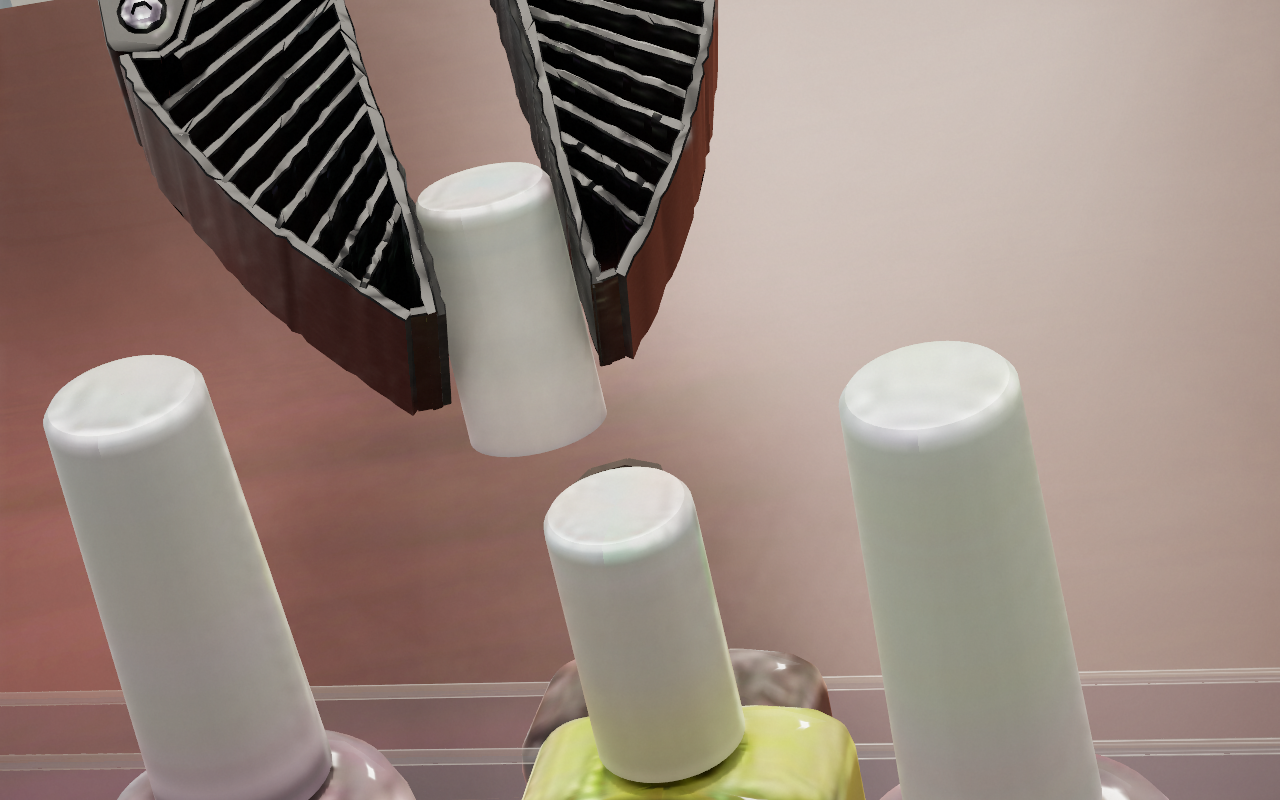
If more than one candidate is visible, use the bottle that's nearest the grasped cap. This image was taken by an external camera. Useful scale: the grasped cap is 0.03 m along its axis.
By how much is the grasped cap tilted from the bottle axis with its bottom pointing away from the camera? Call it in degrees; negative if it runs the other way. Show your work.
If it were straight, the grasped cap would be seen about 60° from end-on
It's seen about 68° from end-on
Its top leans 68 - 60 = 8° away from the camera, so its bottom points towards the camera
Answer: -8
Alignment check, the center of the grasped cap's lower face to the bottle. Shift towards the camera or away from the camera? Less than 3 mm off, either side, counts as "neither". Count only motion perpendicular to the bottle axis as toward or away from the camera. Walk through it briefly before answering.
Bottom at (538, 426), bottle at (617, 486)
Gap along the axis ≈ 11.5 mm
Pushed straight on, it lands at (559, 508)
Its miss has a component of 7.3 px towards the camera
Scale that way ≈ 4.44 px/mm
Offset = 7.3 / 4.44 = 1.6 mm
Answer: neither
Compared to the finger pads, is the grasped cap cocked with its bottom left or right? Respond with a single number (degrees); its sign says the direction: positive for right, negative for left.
0
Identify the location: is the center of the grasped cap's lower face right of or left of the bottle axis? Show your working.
Bottom at (538, 426), bottle at (617, 486)
Gap along the axis ≈ 11.5 mm
Pushed straight on, it lands at (559, 508)
Its miss has a component of 61.7 px left
Scale that way ≈ 8.5 px/mm
Offset = 61.7 / 8.5 = 7.3 mm
Answer: left
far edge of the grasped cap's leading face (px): (532, 400)
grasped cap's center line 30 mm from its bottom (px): (480, 186)
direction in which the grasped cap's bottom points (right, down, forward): [0.21, 0.90, 0.38]
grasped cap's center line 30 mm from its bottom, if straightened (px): (482, 200)
